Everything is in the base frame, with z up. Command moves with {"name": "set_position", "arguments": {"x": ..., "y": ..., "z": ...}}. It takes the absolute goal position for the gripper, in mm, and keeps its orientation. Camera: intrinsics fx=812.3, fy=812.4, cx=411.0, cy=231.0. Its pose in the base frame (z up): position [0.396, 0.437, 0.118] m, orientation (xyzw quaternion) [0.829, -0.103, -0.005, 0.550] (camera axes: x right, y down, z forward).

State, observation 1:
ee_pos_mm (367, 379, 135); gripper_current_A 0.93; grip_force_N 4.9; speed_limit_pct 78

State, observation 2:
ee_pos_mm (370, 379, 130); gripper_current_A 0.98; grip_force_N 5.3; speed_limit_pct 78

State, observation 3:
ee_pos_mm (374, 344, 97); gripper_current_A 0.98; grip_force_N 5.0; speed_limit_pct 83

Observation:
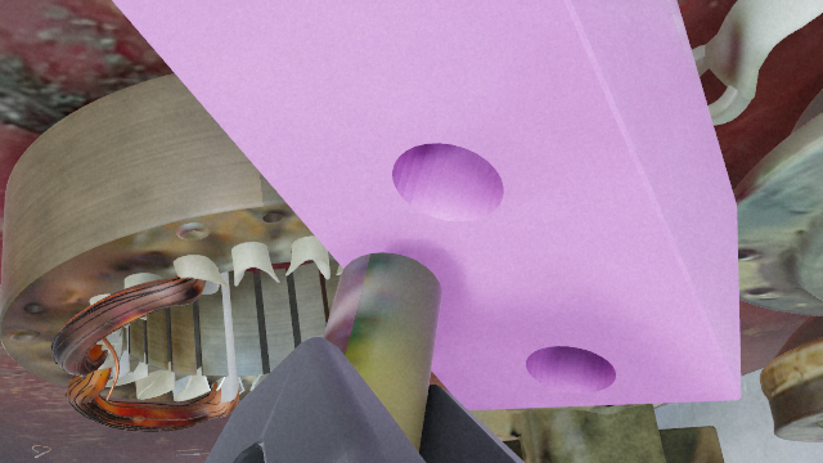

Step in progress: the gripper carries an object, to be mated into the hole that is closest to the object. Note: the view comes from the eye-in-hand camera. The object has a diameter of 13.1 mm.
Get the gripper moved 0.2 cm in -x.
{"name": "set_position", "arguments": {"x": 372, "y": 344, "z": 97}}

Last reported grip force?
5.0 N

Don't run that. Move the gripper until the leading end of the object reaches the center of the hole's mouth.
{"name": "set_position", "arguments": {"x": 383, "y": 347, "z": 86}}
